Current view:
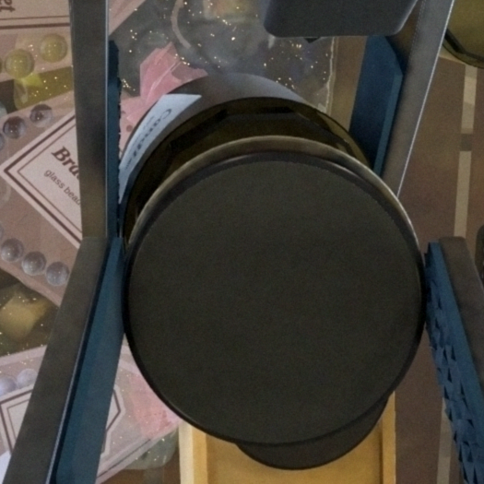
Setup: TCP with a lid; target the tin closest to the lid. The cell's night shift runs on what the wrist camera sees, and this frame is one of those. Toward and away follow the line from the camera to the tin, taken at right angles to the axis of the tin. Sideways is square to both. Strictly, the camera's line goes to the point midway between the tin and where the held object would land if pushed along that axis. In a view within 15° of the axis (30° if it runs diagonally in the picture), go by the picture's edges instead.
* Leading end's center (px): (273, 283)
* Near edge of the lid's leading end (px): (200, 153)
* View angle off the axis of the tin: 24°
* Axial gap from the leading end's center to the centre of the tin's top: 8.6 mm
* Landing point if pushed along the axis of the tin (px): (264, 267)
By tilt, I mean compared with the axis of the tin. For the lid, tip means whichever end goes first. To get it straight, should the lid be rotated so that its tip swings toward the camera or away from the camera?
Toward the camera
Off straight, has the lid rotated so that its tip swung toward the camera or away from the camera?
Away from the camera
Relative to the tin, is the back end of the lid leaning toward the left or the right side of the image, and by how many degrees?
Toward the left side, 11 degrees
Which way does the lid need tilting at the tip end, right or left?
Left
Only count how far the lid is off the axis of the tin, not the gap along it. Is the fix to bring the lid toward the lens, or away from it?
Toward the lens, 7.5 mm.
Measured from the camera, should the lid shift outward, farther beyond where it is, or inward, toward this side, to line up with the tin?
Inward
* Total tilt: 12°
